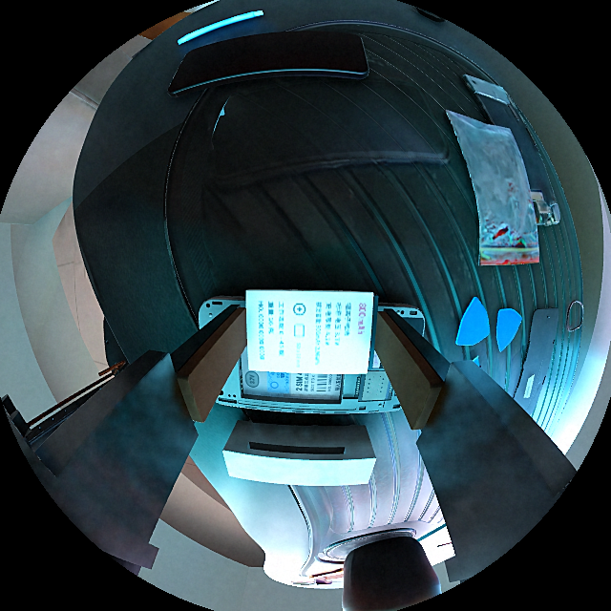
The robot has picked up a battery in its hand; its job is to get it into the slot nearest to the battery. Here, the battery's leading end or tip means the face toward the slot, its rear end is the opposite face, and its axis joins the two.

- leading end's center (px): [309, 371]
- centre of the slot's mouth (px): [296, 449]
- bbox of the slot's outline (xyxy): [246, 441, 346, 453]
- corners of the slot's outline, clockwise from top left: [248, 441], [345, 446], [346, 453], [246, 448]
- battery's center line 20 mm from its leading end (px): [311, 324]
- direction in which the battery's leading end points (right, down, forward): [-0.02, 0.99, 0.13]
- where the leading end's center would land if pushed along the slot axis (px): [305, 454]
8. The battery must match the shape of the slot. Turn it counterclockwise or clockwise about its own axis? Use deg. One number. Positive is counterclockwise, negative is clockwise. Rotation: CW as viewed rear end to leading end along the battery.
1
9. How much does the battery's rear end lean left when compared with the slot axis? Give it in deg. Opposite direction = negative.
1
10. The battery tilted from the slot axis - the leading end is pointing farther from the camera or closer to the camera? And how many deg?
1° closer
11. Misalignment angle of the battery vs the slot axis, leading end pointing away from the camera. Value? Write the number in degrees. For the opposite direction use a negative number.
-1
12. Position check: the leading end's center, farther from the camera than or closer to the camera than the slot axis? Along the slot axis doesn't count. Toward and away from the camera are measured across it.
closer
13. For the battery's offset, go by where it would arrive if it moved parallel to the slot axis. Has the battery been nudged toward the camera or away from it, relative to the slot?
Toward it
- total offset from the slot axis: 0.006 m
